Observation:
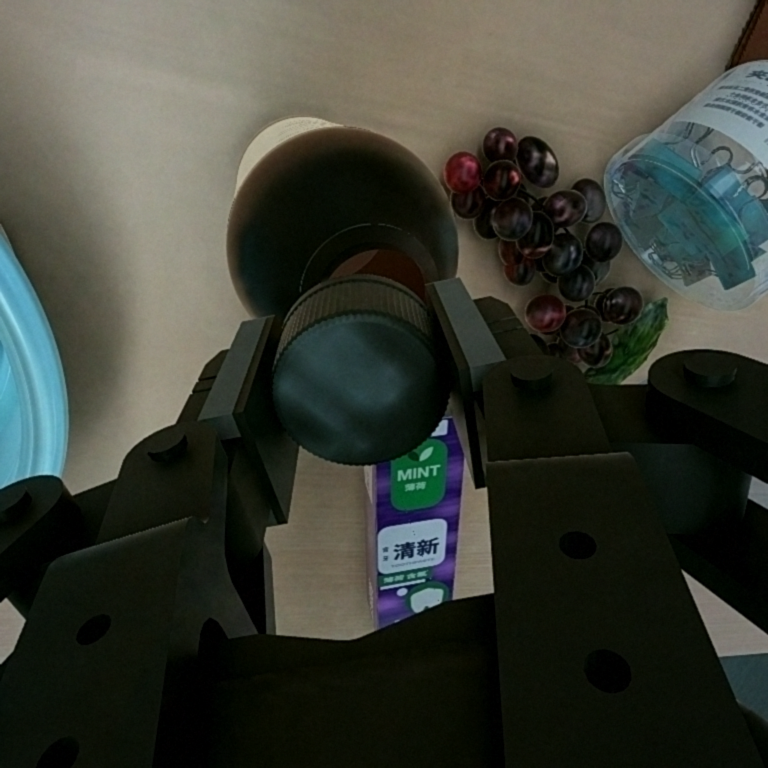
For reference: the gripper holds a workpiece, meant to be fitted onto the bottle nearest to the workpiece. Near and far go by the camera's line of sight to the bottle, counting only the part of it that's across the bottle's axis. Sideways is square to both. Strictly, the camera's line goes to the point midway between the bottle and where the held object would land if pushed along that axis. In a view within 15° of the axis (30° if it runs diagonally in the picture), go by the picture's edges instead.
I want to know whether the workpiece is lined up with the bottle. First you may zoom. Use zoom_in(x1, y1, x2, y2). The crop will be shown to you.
zoom_in(130, 160, 510, 540)
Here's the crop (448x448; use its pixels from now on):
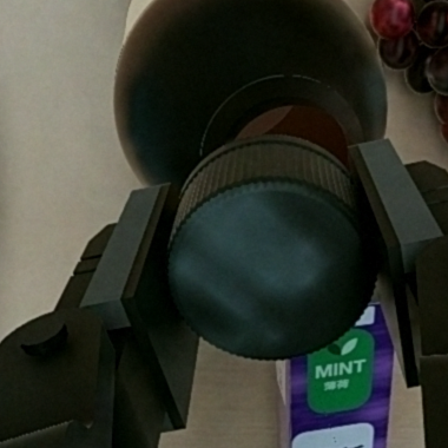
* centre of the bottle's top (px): (285, 161)
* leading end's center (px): (271, 225)
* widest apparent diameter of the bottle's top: 168 px
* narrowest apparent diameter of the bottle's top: 156 px
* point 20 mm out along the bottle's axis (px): (309, 201)
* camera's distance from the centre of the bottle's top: 12.2 cm
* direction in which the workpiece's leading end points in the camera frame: [-0.05, -0.49, 0.87]
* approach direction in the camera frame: [-0.22, -0.46, 0.86]
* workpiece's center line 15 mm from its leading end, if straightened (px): (290, 268)
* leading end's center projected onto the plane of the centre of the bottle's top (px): (251, 181)
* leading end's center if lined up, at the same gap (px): (310, 202)
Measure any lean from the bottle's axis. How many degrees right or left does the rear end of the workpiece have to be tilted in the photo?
10° right.
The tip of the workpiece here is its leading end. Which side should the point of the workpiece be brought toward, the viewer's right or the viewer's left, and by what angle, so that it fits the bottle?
The viewer's left, 10°
